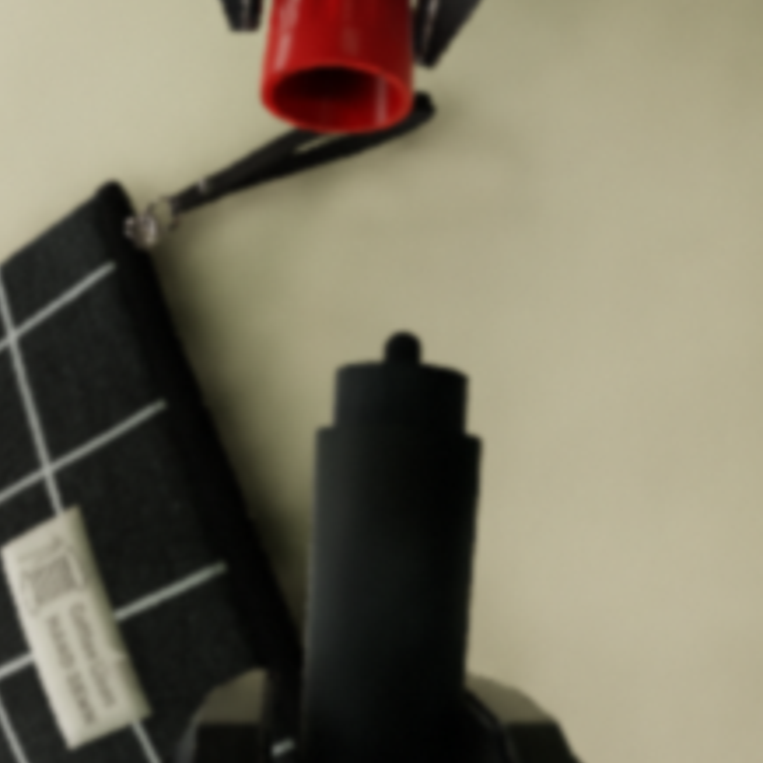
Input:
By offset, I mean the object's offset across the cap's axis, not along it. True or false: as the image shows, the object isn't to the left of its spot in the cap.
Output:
True
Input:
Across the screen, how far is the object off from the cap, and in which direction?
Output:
9 mm to the right
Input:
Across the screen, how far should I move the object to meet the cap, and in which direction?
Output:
9 mm to the left
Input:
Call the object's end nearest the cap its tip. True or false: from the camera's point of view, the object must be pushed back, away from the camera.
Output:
True
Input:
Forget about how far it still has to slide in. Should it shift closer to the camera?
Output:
No
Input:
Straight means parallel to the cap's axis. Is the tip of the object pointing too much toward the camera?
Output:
Yes
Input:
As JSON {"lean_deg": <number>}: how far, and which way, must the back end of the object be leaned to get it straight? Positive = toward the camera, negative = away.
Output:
{"lean_deg": 2}
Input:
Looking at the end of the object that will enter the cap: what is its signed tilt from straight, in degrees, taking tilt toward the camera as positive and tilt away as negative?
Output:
2°
